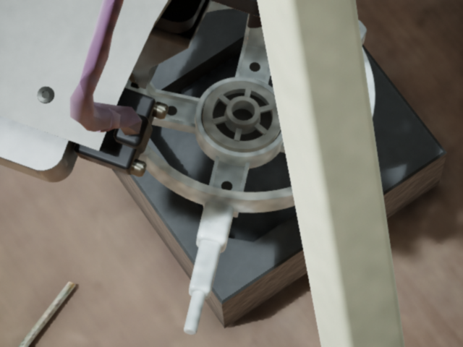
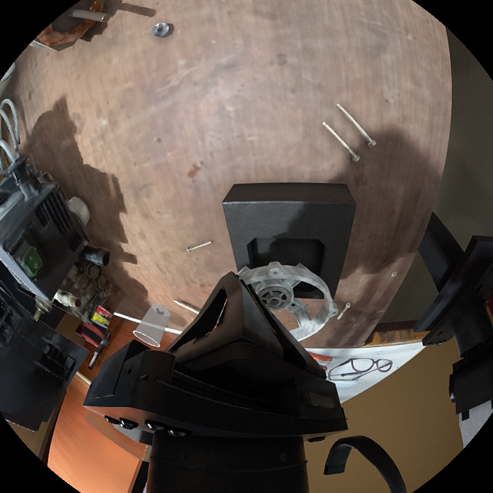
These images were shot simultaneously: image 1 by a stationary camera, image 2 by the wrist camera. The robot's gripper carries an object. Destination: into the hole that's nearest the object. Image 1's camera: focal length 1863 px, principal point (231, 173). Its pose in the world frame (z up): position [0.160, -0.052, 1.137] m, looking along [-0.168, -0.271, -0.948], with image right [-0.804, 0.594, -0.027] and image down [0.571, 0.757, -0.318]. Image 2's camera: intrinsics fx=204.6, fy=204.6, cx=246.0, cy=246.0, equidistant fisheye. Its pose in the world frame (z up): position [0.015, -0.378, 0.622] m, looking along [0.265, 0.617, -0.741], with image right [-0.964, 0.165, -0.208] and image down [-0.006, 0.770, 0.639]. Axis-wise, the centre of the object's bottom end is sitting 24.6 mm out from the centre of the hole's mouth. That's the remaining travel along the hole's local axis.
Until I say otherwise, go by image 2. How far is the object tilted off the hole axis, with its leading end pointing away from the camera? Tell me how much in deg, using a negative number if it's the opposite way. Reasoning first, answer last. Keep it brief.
Leading end at (273, 290)
20 mm back along its center line: (274, 309)
If it were straight, that would be at (270, 310)
The difference has a component of 1.5 px nearer to the camera
At about 0.67 px/mm, that's 1.5 / 0.67 = 2.2 mm
Its back end leans asin(2.2 / 20) = 6° that way, so its leading end points further from the camera
Final answer: 6
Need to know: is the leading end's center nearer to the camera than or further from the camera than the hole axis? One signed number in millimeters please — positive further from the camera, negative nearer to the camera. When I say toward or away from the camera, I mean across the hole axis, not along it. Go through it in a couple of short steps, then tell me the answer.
Image 2: leading end at (273, 290), hole at (286, 267)
Image 1: leading end at (240, 129), hole at (257, 131)
Let g be the gap along the axis, d the offset away from image 2's camera, and s the offset to the right in image 2
s ≈ -9.0 mm
In image 2 it looks 20.4 mm out along the axis: 0.72 g + 0.7 d + 0.02 s = 20.4
In image 1 it looks 1.0 mm out along the axis: 0.34 g - 0.84 d + 0.43 s = 1.0
Solving: g = 24.6 mm, d = 4.1 mm
Final answer: 4.1
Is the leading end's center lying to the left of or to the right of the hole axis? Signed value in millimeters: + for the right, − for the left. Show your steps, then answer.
Leading end at (273, 290), hole at (286, 267)
Gap along the axis ≈ 24.6 mm
Pushed straight in, it lands at (276, 269)
Its miss has a component of 9.7 px to the left
Scale that way ≈ 1.08 px/mm
Offset = 9.7 / 1.08 = 9.0 mm
Final answer: -9.0
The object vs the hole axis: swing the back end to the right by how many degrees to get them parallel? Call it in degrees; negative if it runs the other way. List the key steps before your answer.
Leading end at (273, 290)
20 mm back along its center line: (274, 309)
If it were straight, that would be at (270, 310)
The difference has a component of 4.4 px to the right
At about 1.27 px/mm, that's 4.4 / 1.27 = 3.5 mm
Its back end leans asin(3.5 / 20) = 10° that way, so its leading end points to the left
Final answer: -10
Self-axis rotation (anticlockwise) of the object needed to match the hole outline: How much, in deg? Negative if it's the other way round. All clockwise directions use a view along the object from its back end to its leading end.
1
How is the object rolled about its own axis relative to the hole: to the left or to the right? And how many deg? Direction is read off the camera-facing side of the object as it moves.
Right, 1 degree
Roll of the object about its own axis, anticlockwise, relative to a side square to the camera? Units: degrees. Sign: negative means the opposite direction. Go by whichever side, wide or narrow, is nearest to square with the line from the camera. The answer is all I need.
-3
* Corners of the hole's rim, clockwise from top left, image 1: (129, 110), (280, 12), (387, 152), (234, 255)
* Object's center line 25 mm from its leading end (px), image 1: (246, 92)
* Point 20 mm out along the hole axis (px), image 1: (257, 112)
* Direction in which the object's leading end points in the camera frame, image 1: [-0.07, 0.48, 0.87]
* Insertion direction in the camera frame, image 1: [0.03, 0.32, 0.95]
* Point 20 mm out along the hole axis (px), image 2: (284, 284)
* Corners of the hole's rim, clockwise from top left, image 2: (245, 237), (328, 239), (319, 292), (253, 288)
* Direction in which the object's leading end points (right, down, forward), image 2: [0.04, -0.56, 0.83]
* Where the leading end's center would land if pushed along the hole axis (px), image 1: (242, 151)
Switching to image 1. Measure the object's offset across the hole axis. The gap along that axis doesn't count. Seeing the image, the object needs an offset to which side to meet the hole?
The right
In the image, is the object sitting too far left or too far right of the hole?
Left
